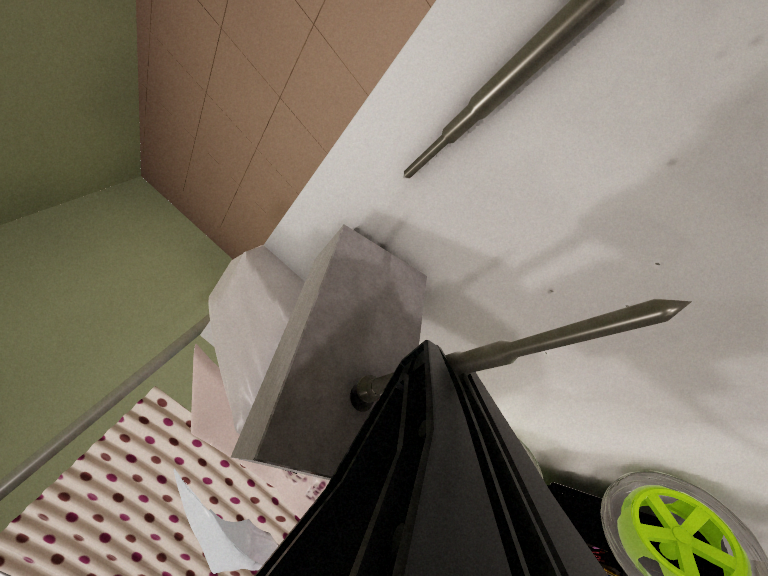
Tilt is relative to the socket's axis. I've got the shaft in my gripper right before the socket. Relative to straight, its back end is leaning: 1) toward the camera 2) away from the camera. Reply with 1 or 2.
1
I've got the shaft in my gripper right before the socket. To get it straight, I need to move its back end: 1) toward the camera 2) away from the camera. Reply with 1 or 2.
2
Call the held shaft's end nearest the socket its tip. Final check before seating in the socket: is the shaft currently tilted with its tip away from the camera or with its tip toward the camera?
It is tilted with its tip 10.1° away from the camera.
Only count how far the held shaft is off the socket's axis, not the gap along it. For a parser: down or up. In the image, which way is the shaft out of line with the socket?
up
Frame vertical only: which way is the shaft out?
Toward the top
